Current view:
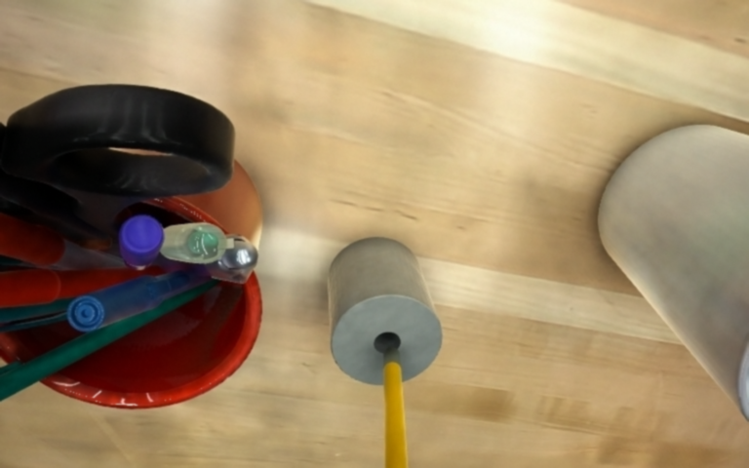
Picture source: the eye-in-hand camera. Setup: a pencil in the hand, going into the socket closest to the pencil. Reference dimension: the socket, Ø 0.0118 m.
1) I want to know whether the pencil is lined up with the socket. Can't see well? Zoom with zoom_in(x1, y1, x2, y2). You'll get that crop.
zoom_in(350, 310, 450, 410)
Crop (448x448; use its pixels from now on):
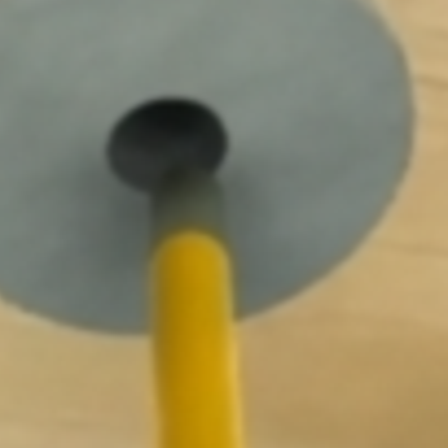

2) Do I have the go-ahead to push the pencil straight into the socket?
No. Swing the pencil's tail end 4.5° to the right and 12.1° away from the viewer, pivoting on its leading end. Shift the pencil 4.0 mm toward the viewer. Then guide it straight in.

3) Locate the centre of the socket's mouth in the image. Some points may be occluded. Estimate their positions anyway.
(167, 146)

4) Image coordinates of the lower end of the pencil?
(187, 189)

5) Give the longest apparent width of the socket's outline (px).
122

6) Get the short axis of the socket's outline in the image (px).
95

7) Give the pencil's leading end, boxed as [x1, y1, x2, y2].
[155, 160, 218, 217]

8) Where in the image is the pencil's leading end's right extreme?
(218, 183)

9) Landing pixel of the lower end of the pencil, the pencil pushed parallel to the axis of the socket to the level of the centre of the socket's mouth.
(184, 176)
